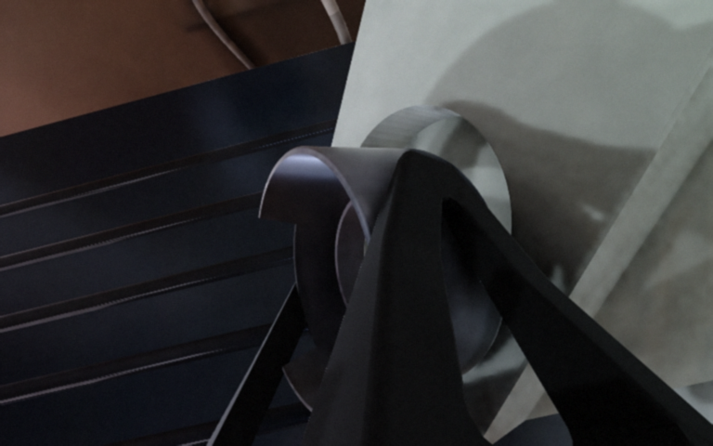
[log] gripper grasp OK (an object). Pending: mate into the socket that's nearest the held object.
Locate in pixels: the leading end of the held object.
[406, 262]
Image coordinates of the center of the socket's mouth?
[405, 220]
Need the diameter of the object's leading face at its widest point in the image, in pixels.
232
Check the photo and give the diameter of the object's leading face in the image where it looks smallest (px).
157
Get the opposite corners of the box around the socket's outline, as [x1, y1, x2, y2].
[342, 105, 511, 334]
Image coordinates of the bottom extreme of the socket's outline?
[417, 332]
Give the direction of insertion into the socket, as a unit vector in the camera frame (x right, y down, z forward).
[0.79, -0.03, 0.61]
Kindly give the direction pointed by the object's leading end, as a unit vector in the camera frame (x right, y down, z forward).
[0.83, -0.07, 0.56]
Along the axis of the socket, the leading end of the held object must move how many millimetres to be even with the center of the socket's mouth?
3.8 mm
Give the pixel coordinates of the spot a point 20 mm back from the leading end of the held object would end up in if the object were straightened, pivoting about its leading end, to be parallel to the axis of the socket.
[356, 270]
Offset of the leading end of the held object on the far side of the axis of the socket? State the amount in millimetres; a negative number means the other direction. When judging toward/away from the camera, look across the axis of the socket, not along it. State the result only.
-2.0
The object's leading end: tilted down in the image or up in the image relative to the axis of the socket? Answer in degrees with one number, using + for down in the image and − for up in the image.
-2
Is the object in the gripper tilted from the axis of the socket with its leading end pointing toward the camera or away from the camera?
Toward
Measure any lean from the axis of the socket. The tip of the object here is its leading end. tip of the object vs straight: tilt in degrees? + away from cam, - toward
-3°
